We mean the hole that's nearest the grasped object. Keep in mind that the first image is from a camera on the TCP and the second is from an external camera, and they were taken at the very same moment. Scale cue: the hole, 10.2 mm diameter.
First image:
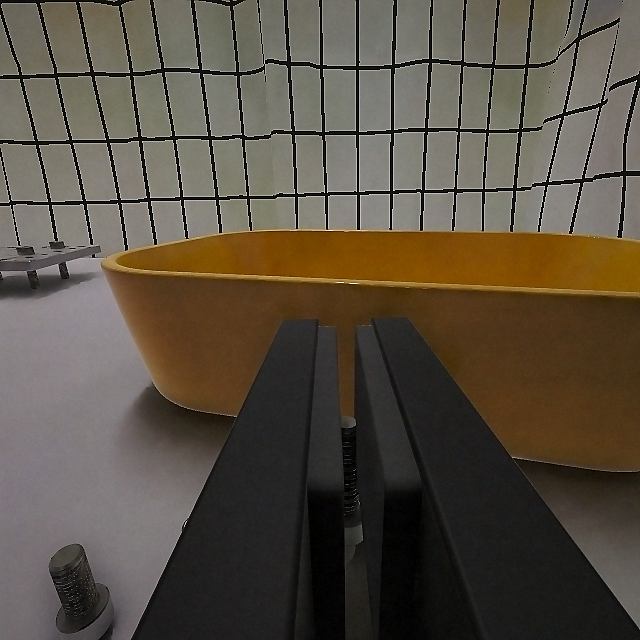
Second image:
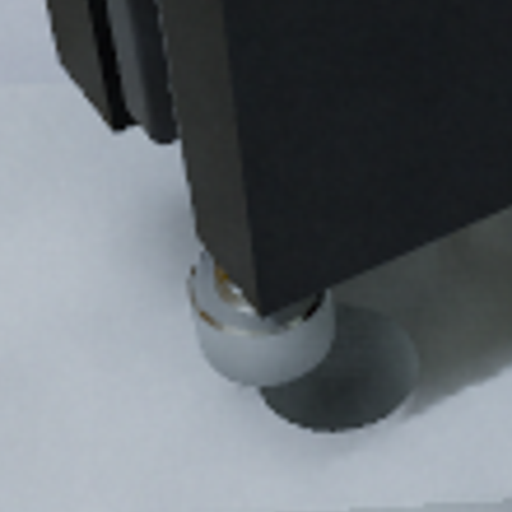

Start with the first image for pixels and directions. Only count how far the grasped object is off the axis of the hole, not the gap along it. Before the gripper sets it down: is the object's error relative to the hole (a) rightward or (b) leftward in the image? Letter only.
a
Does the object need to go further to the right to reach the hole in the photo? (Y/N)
N
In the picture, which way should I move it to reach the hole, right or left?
left
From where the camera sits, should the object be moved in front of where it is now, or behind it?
in front
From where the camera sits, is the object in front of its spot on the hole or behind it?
behind
